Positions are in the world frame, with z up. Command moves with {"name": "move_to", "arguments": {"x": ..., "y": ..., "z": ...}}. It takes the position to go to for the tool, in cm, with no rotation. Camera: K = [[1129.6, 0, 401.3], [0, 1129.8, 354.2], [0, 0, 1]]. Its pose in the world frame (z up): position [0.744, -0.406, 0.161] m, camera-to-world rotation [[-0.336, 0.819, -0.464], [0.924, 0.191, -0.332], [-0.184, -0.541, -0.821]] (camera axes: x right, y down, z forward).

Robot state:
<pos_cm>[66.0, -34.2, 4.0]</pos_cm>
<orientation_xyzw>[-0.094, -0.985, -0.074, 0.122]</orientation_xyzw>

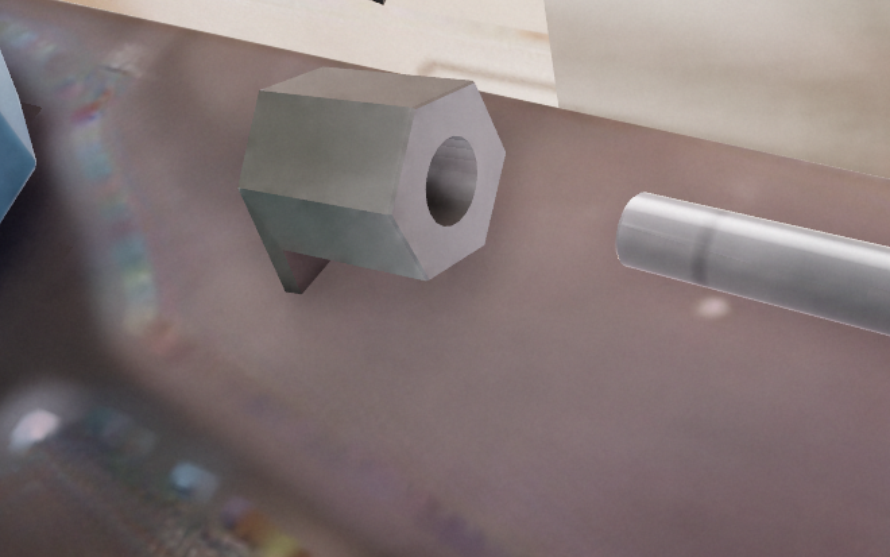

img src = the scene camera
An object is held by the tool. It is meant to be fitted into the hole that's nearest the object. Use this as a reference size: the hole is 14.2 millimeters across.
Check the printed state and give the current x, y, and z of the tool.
[66.0, -34.2, 4.0]
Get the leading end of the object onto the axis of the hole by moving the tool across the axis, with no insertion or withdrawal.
{"name": "move_to", "arguments": {"x": 66.0, "y": -34.3, "z": 4.4}}
